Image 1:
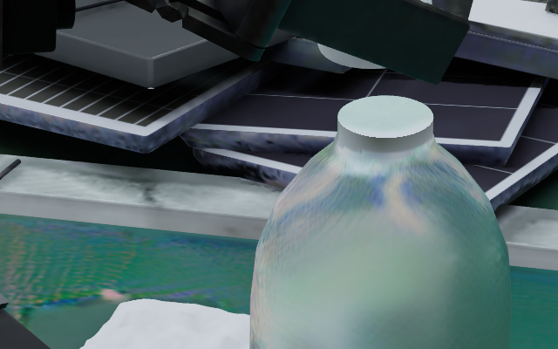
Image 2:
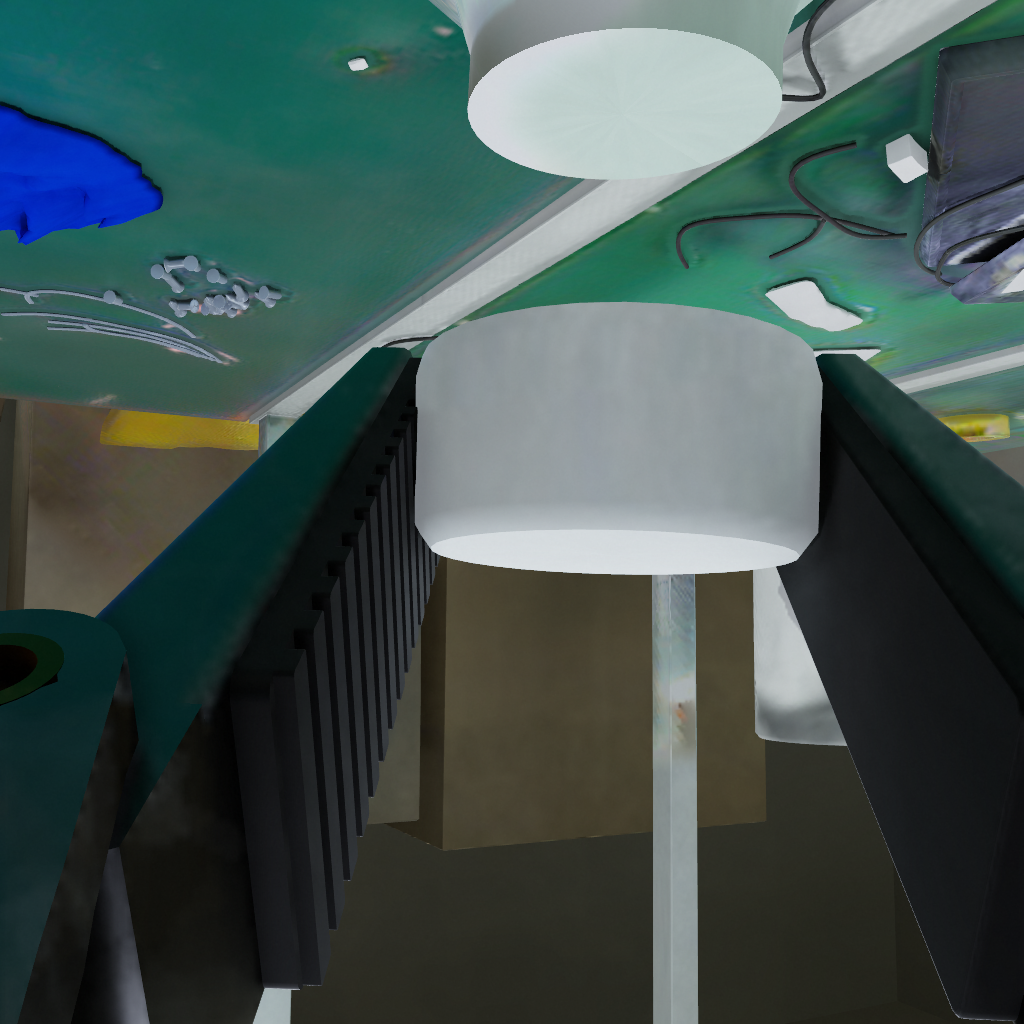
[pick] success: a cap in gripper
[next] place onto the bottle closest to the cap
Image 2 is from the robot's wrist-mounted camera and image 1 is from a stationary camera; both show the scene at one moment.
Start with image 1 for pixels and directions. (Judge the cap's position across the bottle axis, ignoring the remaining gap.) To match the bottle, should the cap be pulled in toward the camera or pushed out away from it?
Pushed out
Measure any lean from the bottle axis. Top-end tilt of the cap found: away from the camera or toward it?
The top end is tilted 2° toward the camera.
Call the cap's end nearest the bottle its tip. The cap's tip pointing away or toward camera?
away
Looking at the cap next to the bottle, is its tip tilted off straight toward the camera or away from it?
Its tip is tilted off away from the camera.
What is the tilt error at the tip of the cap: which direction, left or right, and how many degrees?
Right, 2°
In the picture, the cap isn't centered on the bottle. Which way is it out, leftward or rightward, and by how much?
Leftward, 3.2 mm
